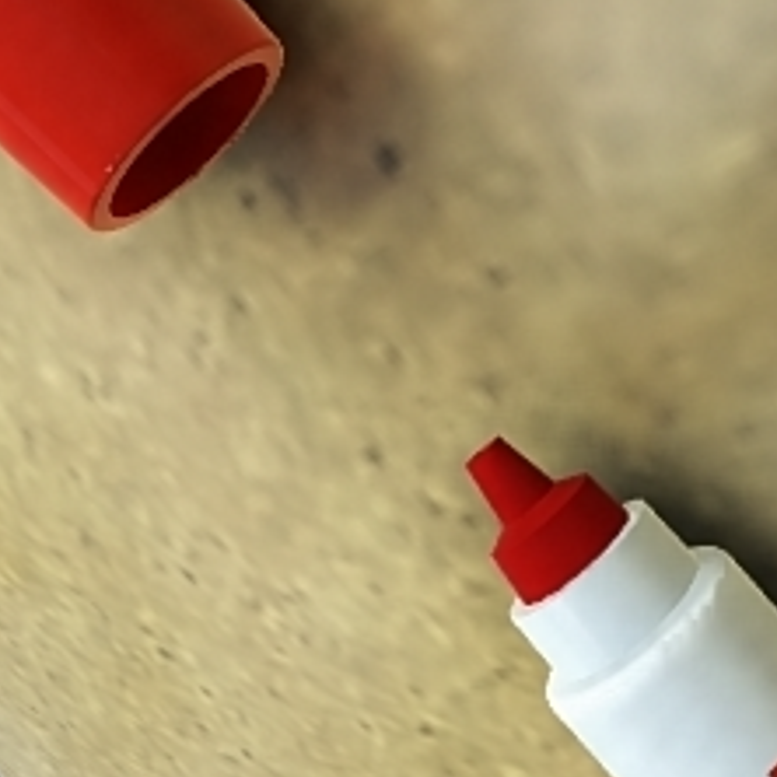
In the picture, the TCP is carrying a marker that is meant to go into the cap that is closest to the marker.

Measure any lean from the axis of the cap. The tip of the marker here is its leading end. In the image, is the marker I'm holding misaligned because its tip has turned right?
Yes
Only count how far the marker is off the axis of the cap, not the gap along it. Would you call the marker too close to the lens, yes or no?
No
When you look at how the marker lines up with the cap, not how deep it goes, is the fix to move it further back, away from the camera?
No
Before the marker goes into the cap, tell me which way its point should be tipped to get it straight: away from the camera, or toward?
Toward
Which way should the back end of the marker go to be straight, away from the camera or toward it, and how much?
Away from the camera, 6.0 degrees.
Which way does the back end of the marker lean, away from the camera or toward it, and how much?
Toward the camera, 6.0 degrees.
